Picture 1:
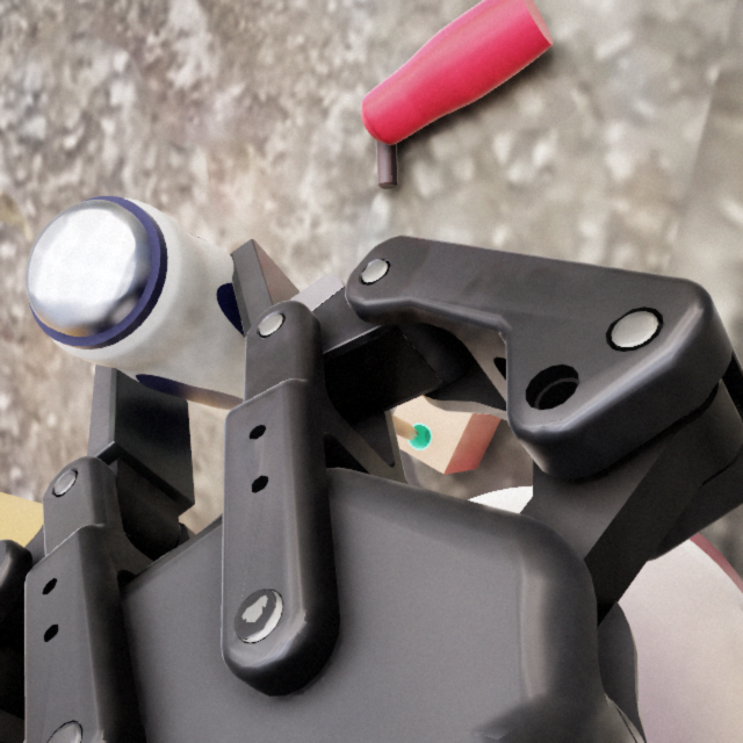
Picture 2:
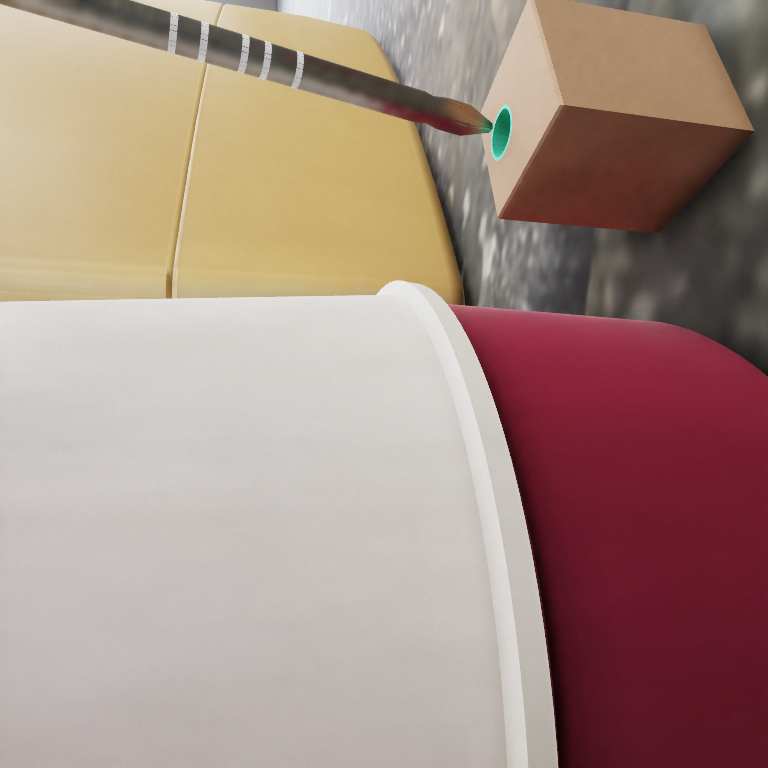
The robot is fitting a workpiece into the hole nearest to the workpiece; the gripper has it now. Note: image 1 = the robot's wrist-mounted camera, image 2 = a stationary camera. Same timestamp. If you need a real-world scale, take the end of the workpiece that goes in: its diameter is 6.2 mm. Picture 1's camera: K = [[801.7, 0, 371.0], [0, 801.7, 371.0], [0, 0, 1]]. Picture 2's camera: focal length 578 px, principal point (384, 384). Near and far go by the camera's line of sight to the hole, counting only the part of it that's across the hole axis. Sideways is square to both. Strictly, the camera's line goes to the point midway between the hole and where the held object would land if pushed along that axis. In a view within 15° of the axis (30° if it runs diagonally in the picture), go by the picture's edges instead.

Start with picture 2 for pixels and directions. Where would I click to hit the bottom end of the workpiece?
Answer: (492, 128)
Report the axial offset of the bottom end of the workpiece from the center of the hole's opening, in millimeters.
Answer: 2
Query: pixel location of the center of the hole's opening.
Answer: (501, 133)
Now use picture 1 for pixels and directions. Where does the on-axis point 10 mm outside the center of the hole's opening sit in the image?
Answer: (409, 437)
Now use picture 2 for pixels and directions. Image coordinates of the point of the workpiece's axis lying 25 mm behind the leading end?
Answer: (389, 98)
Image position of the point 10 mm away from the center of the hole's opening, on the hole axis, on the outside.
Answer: (457, 127)
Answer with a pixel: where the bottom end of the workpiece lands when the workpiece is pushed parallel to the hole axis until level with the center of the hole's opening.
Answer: (500, 129)
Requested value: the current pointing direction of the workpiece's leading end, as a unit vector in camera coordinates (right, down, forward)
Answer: [0.91, 0.07, 0.41]
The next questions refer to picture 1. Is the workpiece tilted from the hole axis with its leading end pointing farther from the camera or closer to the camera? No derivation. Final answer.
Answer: farther
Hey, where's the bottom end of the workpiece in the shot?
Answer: (415, 435)
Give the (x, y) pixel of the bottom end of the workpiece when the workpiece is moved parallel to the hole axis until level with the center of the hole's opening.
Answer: (417, 435)
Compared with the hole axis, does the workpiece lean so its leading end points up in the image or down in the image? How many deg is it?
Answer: 8.8° down
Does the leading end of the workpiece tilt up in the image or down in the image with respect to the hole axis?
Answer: down
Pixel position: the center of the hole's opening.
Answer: (419, 436)
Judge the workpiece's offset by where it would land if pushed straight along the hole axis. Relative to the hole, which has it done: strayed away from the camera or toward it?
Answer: away
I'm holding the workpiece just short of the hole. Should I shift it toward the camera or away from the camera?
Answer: I should shift it toward the camera.
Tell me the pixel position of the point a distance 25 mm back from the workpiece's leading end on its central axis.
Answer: (398, 426)
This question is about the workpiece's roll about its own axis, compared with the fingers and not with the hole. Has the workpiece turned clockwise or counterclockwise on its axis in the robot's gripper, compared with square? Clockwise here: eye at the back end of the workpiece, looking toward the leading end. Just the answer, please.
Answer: counterclockwise
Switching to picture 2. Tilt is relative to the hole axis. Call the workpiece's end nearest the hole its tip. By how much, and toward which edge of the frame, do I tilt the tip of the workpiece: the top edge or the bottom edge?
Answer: 7.5° toward the top edge
